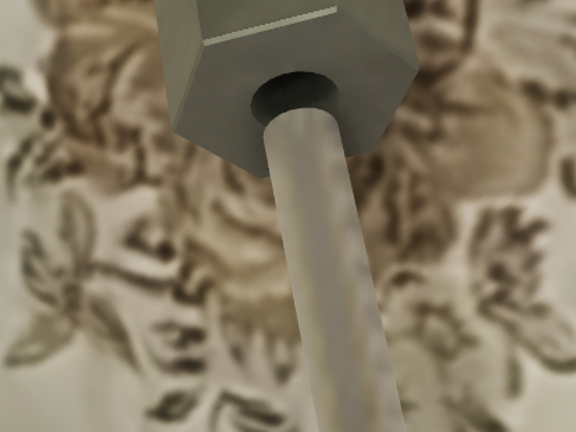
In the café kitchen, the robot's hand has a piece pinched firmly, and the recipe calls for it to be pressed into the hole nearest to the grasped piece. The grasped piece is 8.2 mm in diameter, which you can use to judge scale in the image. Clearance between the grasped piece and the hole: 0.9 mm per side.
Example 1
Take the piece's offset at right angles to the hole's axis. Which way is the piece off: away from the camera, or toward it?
toward
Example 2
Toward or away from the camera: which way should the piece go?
Away from the camera
